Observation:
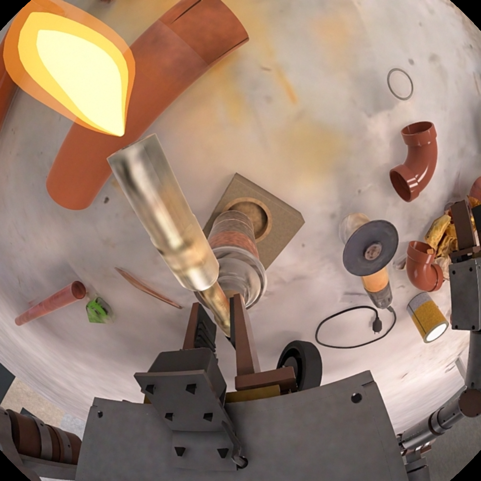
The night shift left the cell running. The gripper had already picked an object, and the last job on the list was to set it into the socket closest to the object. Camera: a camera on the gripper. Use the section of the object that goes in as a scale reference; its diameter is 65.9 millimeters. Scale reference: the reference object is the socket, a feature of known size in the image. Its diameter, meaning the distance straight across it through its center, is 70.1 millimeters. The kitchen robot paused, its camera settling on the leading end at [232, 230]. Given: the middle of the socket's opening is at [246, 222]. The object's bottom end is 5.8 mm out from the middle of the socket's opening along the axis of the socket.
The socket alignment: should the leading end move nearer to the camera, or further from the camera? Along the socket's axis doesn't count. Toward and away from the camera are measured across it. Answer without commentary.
nearer
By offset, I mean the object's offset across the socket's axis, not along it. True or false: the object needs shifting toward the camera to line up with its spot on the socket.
True
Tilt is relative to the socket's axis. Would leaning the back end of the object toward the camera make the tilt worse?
Yes
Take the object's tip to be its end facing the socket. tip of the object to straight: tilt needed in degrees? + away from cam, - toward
-10°
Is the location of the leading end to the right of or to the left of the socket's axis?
left
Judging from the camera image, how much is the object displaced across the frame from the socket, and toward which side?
19 mm toward the left
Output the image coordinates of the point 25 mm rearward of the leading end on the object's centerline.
[232, 235]
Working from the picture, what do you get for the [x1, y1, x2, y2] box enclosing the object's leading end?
[212, 210, 253, 249]
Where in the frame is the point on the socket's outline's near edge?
[249, 201]
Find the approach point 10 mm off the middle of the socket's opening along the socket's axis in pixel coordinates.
[245, 224]
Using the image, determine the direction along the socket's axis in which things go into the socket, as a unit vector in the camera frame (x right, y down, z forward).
[0.06, -0.49, 0.87]
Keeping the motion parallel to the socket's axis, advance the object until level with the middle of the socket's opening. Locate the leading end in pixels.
[233, 228]
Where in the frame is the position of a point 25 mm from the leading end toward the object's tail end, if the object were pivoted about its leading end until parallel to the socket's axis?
[231, 237]
